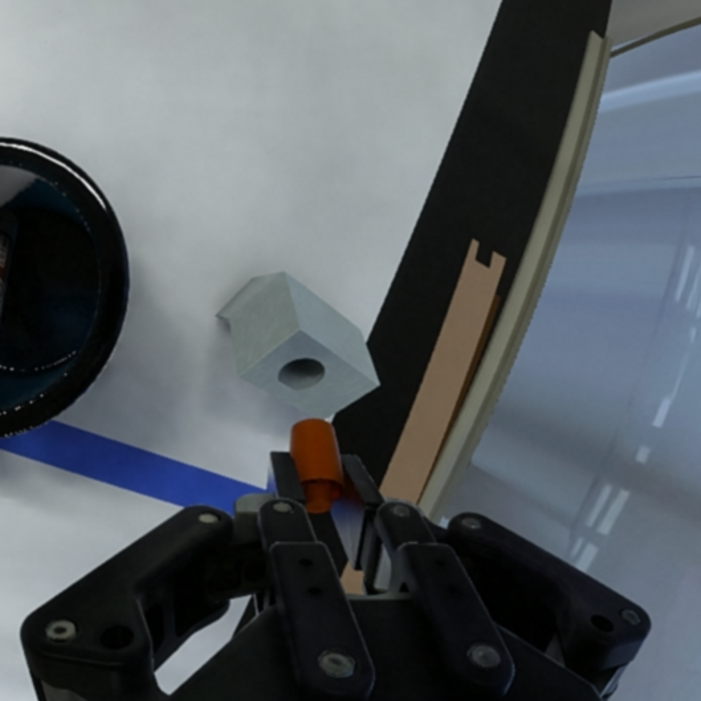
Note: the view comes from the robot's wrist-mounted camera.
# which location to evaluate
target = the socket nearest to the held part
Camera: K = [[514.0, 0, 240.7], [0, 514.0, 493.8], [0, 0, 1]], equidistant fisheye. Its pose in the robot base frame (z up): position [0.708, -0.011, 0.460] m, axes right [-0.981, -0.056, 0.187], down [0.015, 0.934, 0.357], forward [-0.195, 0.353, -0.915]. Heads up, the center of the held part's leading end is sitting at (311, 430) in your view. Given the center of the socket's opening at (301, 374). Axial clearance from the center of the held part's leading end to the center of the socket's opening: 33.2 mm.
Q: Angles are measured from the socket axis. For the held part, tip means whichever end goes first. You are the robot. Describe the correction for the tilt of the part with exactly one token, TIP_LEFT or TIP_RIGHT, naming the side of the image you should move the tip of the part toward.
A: TIP_LEFT

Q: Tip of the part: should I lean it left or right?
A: Left.

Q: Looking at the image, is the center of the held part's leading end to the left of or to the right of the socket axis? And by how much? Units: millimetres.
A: Left, 1 mm

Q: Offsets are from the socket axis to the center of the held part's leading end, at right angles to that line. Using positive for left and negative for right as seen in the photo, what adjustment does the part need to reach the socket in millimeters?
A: -1 mm

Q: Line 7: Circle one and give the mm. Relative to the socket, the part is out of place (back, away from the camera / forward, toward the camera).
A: Forward, toward the camera, 10 mm

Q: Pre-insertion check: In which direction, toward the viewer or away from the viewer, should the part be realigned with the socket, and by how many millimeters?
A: Away from the viewer, 10 mm

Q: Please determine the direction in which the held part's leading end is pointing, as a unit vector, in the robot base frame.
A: [-0.10, -0.68, -0.73]

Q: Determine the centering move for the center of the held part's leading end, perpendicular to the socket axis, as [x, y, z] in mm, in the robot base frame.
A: [-4.7, 6.6, -5.6]

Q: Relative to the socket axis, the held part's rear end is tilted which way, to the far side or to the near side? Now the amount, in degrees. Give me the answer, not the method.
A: 0 degrees

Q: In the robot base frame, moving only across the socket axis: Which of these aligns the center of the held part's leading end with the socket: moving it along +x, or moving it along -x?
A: -x
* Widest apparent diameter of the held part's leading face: 45 px
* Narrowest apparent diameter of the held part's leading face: 24 px
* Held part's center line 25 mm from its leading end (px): (317, 497)
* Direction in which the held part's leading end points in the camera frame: [0.00, -0.89, 0.45]
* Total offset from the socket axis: 10 mm
